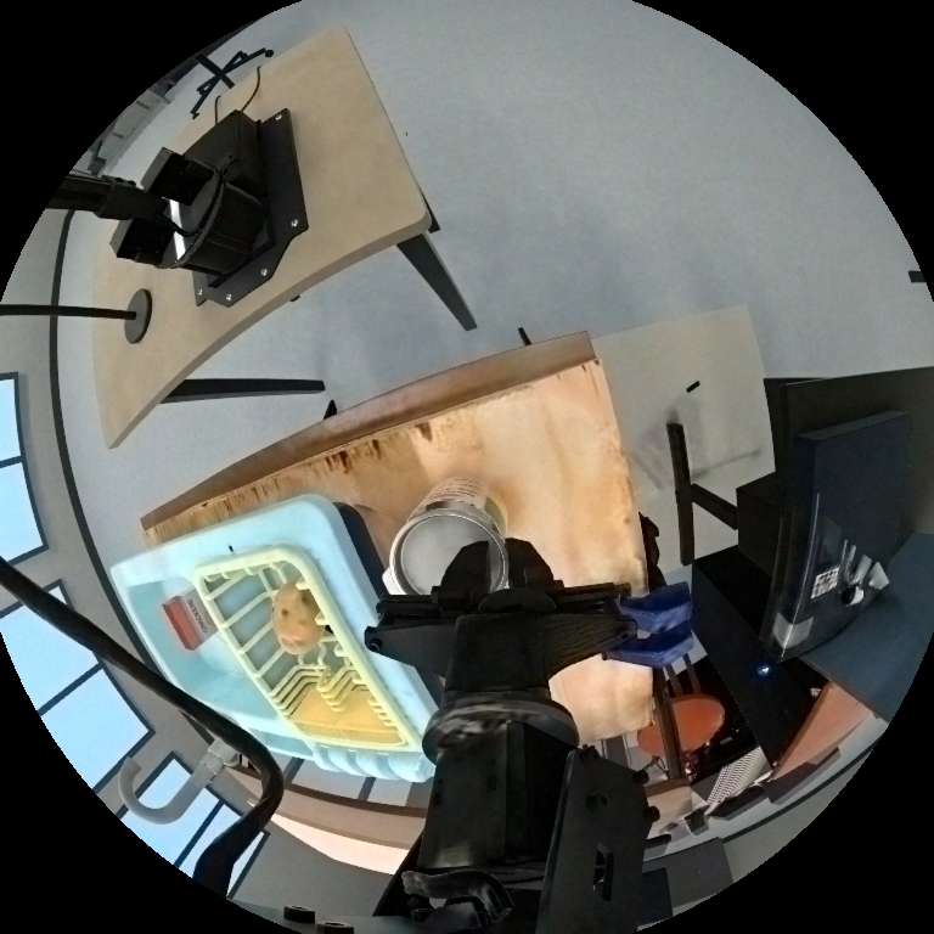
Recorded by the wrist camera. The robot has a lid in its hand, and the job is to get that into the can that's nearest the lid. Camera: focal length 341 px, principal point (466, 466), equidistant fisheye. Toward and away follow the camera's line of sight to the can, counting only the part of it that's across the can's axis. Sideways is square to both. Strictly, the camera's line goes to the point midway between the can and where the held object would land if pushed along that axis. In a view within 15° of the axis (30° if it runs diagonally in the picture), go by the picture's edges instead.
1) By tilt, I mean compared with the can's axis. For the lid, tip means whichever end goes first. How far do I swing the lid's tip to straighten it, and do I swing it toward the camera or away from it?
6°, toward the camera
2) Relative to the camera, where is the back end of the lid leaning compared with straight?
Toward the camera
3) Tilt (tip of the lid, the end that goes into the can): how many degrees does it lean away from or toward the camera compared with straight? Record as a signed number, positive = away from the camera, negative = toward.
6°
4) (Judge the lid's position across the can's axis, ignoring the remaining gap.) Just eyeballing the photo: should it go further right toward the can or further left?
It should go further left.
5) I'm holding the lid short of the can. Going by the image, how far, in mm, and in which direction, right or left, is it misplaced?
1.8 mm, right
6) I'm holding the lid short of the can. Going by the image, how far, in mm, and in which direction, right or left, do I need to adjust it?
1.8 mm, left
